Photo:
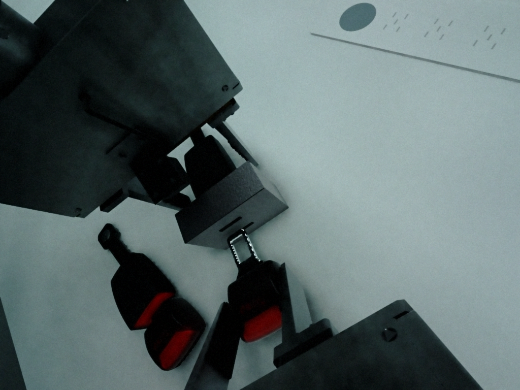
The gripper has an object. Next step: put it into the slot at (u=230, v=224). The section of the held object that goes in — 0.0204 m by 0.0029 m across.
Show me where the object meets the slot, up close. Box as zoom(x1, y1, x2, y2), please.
zoom(170, 190, 310, 330)
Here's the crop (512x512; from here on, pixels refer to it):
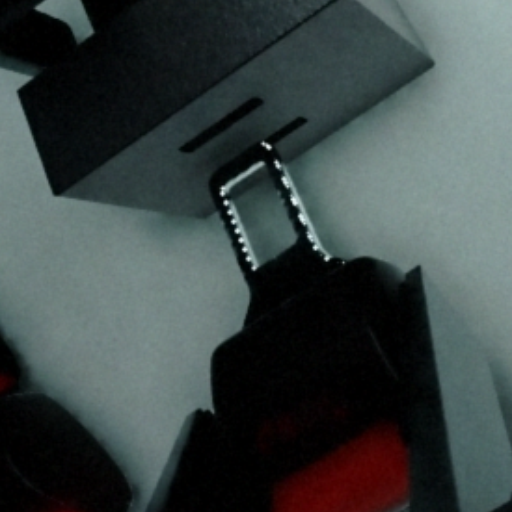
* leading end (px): (237, 157)
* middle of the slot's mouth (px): (221, 125)
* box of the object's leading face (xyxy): [206, 136, 268, 177]
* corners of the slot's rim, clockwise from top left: (176, 150), (254, 96), (265, 101), (190, 153)
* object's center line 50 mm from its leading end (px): (315, 340)
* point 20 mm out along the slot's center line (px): (255, 197)
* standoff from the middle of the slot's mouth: 0.30 cm
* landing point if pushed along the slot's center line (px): (233, 147)
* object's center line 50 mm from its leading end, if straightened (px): (324, 341)

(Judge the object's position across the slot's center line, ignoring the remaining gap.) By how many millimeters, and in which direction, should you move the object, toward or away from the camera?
15.8 mm toward the camera

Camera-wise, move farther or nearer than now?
Nearer

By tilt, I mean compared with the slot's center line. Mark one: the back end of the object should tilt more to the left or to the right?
right

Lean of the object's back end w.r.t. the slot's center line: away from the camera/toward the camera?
toward

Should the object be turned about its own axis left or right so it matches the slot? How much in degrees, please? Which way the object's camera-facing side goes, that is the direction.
0°

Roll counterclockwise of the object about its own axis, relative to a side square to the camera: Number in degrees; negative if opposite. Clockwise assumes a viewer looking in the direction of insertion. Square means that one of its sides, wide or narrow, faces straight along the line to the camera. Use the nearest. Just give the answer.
23
